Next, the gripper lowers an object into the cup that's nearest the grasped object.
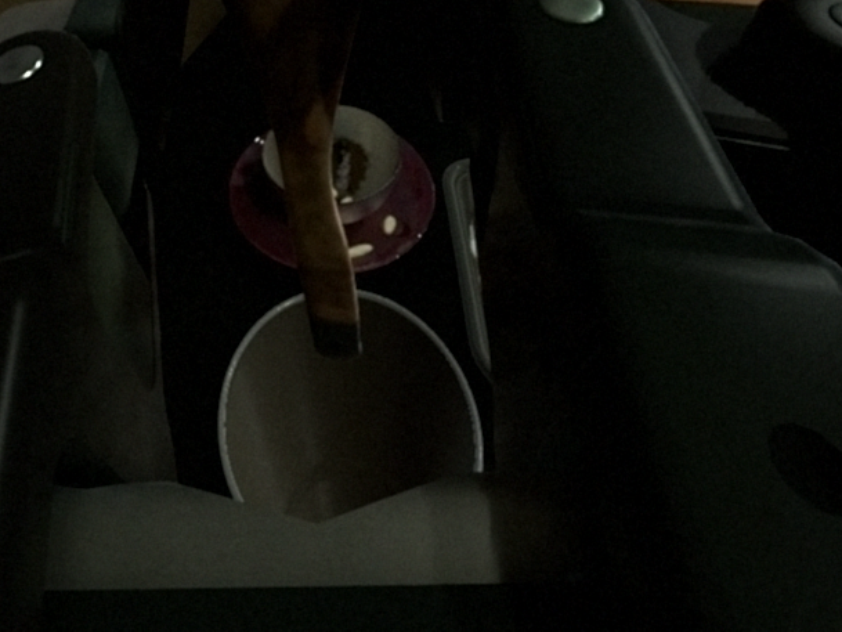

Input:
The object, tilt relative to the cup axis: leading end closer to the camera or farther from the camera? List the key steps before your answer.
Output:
If it were straight, the object would be seen about 31° from end-on
It's seen about 15° from end-on
Its upper end leans 31 - 15 = 16° closer to the camera, so its leading end points farther from the camera
=> farther
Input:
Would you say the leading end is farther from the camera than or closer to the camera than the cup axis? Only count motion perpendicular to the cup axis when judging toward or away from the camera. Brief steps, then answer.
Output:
Leading end at (341, 353), cup at (344, 407)
Gap along the axis ≈ 0.8 mm
Pushed straight in, it lands at (341, 355)
Its miss has a component of 52.7 px farther from the camera
Scale that way ≈ 2.76 px/mm
Offset = 52.7 / 2.76 = 19.1 mm
=> farther
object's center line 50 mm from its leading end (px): (336, 309)
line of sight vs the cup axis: 27°
